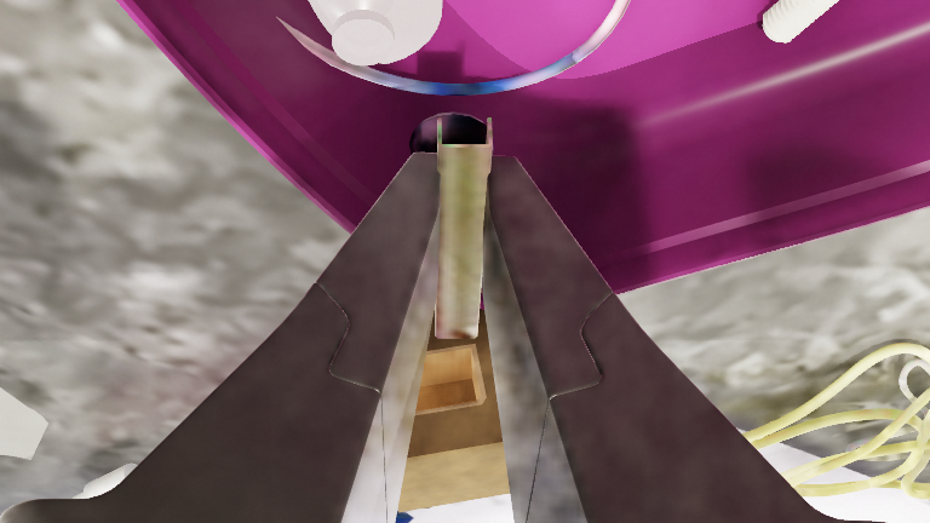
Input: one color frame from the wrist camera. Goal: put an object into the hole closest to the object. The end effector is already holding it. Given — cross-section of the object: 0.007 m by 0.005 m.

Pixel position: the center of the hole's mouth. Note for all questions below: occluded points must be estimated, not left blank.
[440, 379]
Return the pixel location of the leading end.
[456, 325]
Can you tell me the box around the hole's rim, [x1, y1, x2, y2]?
[399, 347, 482, 412]
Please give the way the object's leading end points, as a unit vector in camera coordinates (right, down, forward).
[-0.03, 0.56, 0.83]
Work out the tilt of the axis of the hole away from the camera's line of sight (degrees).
30°
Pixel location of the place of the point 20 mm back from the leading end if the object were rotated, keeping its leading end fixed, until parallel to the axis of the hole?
[452, 253]
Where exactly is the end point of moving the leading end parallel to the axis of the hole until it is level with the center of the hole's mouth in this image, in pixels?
[457, 349]
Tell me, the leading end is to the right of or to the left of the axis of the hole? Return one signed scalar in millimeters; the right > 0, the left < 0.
3.3
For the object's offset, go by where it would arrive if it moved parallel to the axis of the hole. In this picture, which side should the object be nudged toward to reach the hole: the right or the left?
It should be nudged toward the left.
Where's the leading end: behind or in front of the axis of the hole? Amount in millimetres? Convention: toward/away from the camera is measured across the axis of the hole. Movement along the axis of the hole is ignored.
Behind, 5.7 mm
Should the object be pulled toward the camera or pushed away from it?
pulled
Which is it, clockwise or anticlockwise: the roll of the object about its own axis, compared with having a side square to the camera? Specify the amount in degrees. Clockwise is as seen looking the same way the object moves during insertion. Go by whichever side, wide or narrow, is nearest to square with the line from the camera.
Anticlockwise, 3°
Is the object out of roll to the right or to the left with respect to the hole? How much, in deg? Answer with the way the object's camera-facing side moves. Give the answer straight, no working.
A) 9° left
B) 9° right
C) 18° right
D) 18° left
A
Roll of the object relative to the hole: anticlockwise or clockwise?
Clockwise
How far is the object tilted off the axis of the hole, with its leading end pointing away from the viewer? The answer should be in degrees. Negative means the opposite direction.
2
